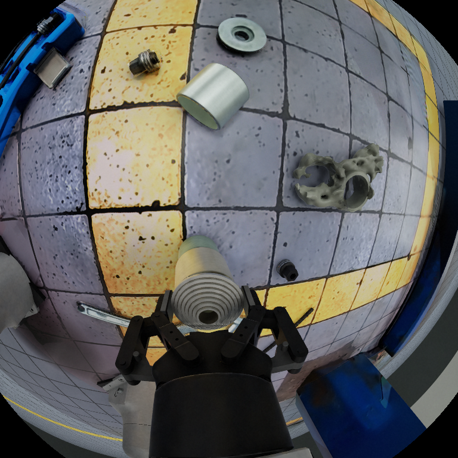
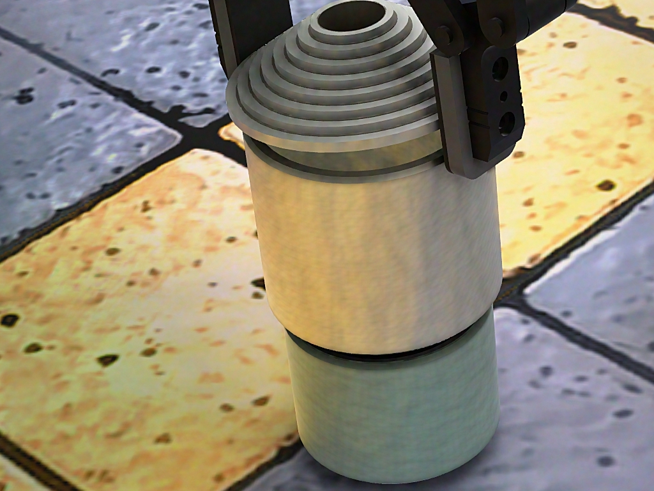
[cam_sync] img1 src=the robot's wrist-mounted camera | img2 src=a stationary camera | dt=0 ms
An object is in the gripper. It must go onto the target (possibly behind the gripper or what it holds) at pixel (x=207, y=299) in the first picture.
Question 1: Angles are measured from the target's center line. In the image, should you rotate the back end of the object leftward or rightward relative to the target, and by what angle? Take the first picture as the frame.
Rightward, 5°
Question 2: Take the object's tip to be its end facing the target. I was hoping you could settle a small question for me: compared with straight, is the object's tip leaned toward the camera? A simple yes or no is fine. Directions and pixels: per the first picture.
No
